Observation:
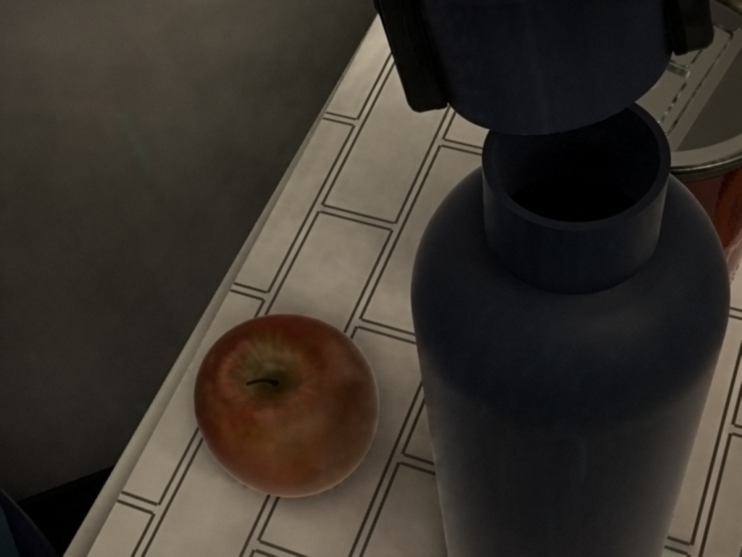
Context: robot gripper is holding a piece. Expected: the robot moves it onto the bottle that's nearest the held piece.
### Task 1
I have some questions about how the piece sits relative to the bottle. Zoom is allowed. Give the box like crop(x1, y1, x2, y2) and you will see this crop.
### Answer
crop(332, 0, 742, 410)
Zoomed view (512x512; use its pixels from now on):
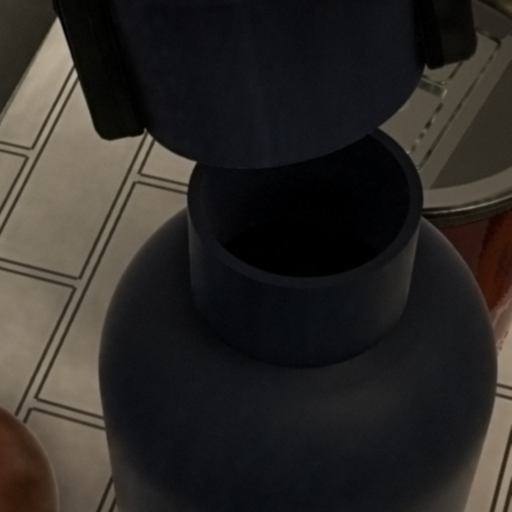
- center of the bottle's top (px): (303, 194)
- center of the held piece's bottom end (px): (278, 77)
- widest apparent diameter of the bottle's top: 237 px
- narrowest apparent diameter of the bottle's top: 180 px
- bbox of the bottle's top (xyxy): [186, 107, 423, 288]
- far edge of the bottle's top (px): (307, 107)
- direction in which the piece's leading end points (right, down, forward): [0.27, 0.68, 0.68]
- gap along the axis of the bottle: 0.021 m
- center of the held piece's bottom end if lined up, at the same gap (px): (309, 99)
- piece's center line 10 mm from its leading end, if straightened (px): (280, 26)
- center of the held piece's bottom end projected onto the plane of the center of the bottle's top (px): (275, 172)
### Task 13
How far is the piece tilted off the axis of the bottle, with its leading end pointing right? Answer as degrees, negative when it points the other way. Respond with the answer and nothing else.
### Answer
10.8
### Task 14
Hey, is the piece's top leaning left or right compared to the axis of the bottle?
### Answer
left
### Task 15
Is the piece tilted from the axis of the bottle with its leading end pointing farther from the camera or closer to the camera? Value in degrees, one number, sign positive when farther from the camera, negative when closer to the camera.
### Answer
-9.1
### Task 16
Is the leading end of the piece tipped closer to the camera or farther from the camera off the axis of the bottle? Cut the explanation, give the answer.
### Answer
closer
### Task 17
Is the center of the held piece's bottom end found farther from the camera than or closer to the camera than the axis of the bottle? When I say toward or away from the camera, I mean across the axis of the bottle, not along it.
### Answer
farther
